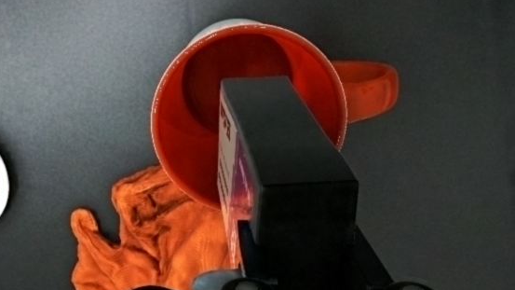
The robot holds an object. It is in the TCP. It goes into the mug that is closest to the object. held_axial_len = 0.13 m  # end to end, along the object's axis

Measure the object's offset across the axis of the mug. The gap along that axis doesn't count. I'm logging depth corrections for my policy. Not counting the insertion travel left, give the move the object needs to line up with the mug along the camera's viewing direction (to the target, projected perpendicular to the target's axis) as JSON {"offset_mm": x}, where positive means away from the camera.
{"offset_mm": -4}
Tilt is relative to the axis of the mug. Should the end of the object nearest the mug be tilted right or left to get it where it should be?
right
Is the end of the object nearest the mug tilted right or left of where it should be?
left
